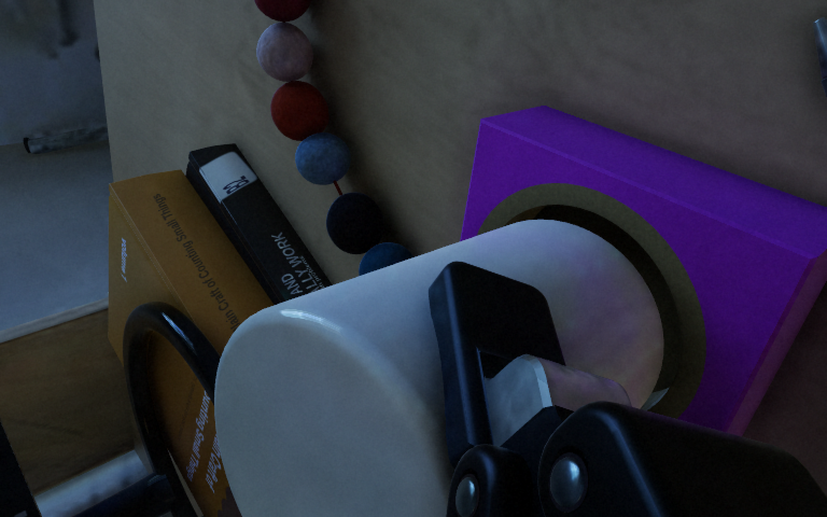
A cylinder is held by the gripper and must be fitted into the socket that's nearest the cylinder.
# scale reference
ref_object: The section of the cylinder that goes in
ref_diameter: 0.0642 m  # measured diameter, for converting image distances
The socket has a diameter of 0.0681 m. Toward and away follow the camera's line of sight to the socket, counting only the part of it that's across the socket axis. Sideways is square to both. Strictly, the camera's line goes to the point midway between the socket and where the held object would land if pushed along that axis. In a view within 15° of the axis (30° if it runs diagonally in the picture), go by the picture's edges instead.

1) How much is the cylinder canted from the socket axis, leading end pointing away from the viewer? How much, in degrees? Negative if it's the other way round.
10
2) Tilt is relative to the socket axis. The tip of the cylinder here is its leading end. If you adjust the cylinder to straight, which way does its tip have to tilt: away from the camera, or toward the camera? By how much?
Toward the camera, 10 degrees
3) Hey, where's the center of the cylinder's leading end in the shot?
(553,325)
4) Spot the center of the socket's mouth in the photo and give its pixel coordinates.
(568,315)
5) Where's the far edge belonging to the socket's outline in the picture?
(503,354)
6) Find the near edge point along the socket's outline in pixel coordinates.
(655,263)
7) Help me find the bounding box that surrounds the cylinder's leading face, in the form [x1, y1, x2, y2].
[463, 219, 664, 425]
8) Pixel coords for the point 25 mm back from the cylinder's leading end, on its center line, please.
(510,355)
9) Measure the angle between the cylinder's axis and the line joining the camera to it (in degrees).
33
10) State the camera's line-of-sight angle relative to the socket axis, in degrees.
41
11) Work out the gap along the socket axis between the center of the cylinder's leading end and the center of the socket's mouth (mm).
8.3
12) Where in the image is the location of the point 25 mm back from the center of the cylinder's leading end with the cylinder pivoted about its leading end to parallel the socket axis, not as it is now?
(498,357)
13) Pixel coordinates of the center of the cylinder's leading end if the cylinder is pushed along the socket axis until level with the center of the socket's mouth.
(569,315)
